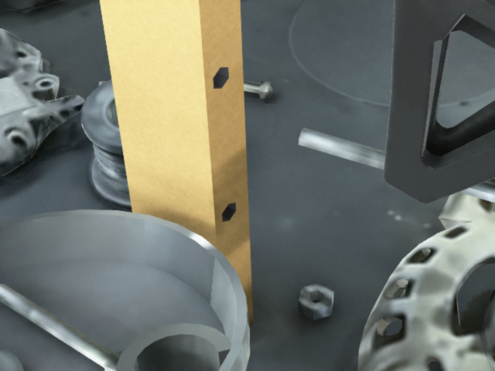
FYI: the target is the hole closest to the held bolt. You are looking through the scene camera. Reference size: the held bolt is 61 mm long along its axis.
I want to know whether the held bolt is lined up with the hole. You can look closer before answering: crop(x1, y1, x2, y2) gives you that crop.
crop(180, 0, 460, 280)
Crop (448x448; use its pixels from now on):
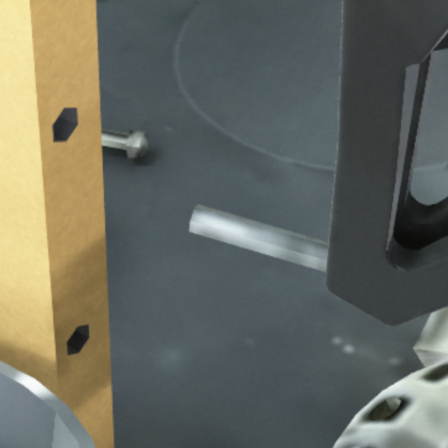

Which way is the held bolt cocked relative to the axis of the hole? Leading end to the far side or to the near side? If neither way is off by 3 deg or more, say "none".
Near side

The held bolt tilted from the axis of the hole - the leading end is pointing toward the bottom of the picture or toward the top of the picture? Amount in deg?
Down, 10 deg

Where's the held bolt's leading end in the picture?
(193, 218)

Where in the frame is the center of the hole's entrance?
(65, 124)

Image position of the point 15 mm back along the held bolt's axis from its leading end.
(273, 241)

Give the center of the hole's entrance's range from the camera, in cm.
29.4 cm

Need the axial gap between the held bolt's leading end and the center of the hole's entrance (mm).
33.6 mm

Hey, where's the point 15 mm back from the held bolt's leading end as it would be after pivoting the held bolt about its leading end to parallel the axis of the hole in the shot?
(261, 251)

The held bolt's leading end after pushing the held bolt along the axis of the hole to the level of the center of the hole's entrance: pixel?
(54, 148)

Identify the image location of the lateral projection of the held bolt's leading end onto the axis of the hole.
(205, 193)
